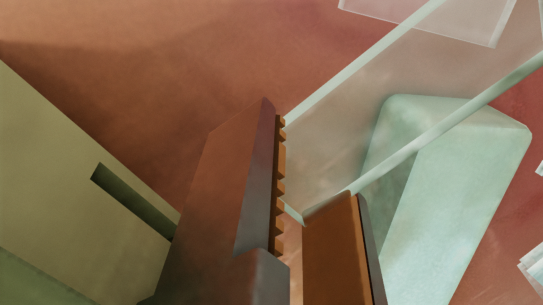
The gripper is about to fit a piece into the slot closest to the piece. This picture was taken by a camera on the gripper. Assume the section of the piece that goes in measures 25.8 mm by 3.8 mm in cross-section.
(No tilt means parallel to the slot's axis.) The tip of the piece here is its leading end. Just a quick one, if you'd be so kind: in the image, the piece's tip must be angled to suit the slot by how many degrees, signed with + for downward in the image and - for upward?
-16°

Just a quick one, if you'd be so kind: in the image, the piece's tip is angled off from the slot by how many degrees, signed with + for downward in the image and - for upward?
+16°

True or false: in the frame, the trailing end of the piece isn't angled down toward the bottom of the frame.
True

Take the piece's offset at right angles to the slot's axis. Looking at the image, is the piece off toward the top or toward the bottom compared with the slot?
It's off toward the bottom of the image.

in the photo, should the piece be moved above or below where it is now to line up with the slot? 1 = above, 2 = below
1

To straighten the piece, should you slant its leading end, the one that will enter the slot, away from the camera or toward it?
away

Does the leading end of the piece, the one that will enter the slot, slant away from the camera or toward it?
toward

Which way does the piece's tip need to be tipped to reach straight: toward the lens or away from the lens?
Away from the lens, by 8°.

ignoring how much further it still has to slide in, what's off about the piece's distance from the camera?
it's too far

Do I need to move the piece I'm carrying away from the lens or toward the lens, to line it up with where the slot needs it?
I need to move it toward the lens.

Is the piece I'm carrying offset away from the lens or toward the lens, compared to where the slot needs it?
It's offset away from the lens.
